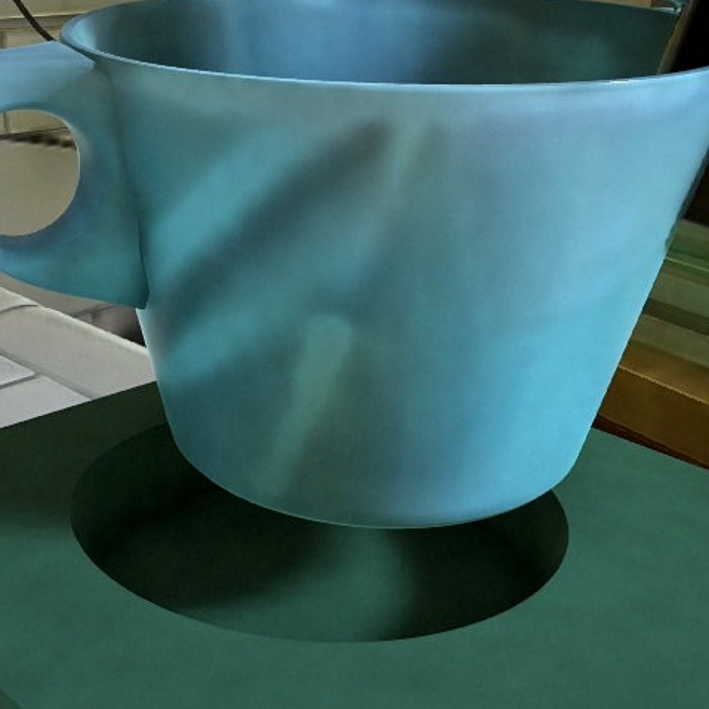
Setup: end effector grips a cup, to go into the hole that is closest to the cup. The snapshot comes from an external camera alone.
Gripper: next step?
Swing the cup's back end 2 degrees further from the camera, pivoting on its lower end. Shift the cup 8.1 mm to the left and 13.5 mm nearer to the camera. Then push it straight in.

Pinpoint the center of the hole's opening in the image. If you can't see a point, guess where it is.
(316, 500)

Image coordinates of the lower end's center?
(371, 429)

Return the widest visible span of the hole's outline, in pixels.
498

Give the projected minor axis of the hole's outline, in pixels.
236

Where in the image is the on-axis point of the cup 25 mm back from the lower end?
(379, 288)

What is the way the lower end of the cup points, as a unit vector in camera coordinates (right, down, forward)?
[-0.01, 0.92, 0.39]

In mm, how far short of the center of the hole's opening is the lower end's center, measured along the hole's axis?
6.8 mm

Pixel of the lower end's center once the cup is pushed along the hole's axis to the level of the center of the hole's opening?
(368, 466)

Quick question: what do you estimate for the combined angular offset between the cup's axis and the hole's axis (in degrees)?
2
